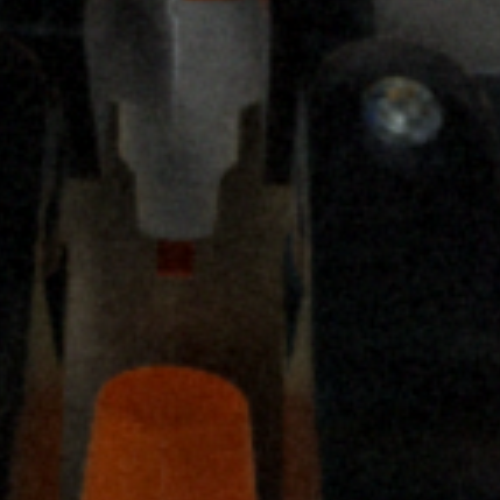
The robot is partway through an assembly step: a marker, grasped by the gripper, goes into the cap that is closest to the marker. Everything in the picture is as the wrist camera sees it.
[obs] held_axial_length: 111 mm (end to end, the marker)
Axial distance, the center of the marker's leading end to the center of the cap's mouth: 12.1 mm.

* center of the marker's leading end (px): (174, 283)
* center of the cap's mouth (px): (172, 398)
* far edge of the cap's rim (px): (173, 369)
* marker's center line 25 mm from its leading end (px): (181, 28)
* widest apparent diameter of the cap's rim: 130 px
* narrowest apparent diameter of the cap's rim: 60 px
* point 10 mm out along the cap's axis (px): (176, 297)
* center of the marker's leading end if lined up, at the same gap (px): (177, 276)
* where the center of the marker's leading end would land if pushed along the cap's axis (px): (169, 406)
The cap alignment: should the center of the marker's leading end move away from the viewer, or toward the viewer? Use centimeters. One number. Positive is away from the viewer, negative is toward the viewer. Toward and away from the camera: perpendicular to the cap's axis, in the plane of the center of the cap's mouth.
0.2
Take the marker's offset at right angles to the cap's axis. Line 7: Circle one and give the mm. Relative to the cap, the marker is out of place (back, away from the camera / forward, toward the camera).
Forward, toward the camera, 2 mm
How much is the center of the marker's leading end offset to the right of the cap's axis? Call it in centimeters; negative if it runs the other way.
0.0
